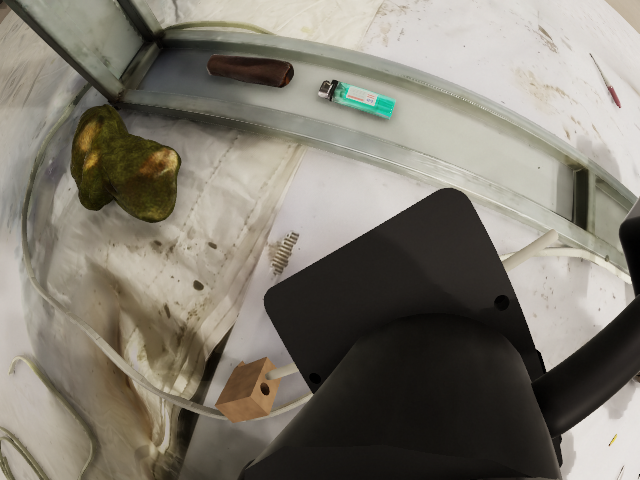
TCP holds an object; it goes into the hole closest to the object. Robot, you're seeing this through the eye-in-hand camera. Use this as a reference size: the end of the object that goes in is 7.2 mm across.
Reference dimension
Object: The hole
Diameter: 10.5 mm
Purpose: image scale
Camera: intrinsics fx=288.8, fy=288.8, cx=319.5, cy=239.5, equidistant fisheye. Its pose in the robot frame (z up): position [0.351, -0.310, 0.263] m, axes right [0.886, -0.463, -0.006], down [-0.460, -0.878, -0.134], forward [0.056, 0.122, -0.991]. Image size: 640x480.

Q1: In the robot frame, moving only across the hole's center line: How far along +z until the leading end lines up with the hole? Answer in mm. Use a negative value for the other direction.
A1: 7.1
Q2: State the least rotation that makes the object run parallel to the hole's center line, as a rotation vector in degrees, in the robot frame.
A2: [0, 3, -1]
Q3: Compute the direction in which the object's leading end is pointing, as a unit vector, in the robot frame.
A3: [-0.93, -0.01, -0.36]
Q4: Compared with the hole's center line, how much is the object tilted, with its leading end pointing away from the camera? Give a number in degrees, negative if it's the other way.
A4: 3
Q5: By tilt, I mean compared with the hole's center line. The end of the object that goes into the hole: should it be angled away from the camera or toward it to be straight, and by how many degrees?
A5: Toward the camera, 3°
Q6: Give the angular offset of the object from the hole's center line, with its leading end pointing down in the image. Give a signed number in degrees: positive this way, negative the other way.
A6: 0
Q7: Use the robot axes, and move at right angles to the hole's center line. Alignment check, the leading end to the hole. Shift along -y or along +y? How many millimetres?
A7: 6.4 mm -y
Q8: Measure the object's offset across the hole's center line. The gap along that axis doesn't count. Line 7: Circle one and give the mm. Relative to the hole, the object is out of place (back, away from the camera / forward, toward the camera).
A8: Back, away from the camera, 5.4 mm
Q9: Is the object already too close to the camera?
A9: No
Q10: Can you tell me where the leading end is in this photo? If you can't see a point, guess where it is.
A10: (266, 377)
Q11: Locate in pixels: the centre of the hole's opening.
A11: (265, 389)
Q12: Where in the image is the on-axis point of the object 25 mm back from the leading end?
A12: (291, 368)
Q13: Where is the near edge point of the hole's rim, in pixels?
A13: (260, 390)
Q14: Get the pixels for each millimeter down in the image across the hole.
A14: 1.3
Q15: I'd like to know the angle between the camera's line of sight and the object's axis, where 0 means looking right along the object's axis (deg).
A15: 51
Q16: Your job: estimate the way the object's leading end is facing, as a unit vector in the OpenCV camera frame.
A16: [-0.82, 0.49, 0.31]
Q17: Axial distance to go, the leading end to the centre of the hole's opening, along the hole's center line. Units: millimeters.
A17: 0.9 mm
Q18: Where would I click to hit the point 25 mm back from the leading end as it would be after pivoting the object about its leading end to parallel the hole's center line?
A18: (292, 367)
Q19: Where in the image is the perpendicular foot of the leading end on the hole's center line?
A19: (265, 388)
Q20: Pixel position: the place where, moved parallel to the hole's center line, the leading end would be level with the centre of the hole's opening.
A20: (265, 377)
